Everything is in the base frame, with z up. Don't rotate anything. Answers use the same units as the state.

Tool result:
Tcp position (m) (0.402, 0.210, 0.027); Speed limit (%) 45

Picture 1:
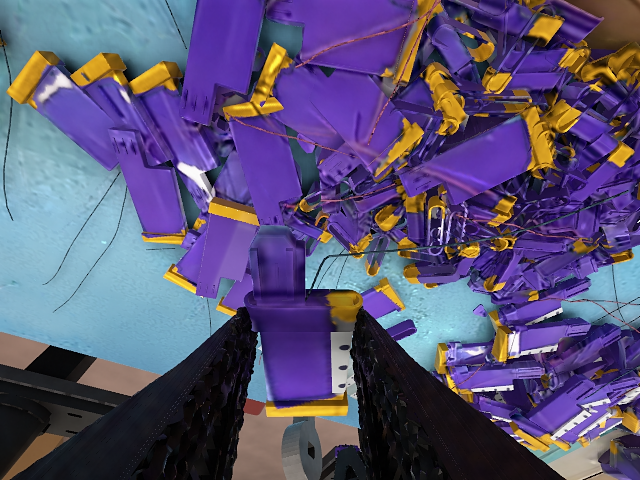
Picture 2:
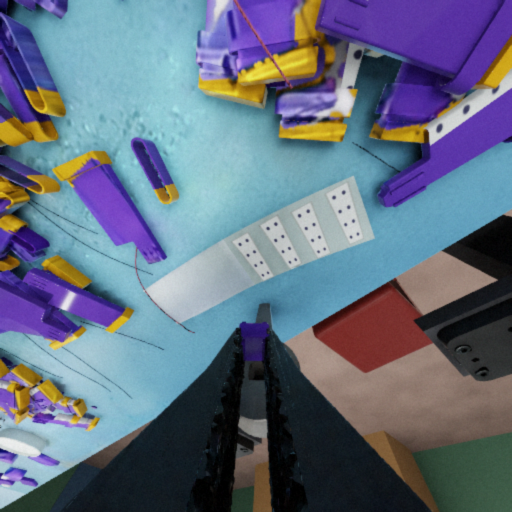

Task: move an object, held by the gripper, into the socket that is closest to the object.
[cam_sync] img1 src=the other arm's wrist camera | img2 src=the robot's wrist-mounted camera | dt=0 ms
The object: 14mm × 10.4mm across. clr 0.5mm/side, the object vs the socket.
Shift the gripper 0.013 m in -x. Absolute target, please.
(0.389, 0.210, 0.027)
